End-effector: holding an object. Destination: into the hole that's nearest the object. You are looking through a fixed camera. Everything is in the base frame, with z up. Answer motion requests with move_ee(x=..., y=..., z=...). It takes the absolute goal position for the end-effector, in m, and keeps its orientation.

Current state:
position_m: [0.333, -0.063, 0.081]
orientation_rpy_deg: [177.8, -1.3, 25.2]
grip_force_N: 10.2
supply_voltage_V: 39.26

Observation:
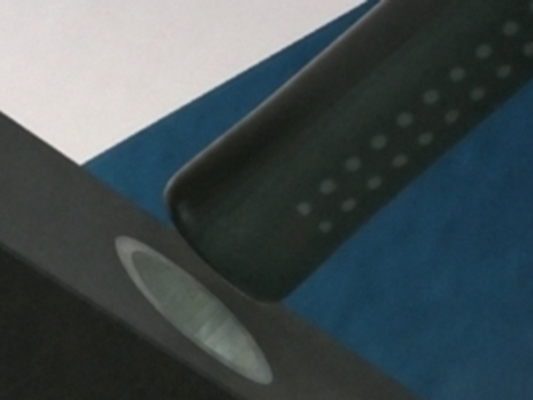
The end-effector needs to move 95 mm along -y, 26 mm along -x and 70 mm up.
move_ee(x=0.307, y=-0.158, z=0.151)
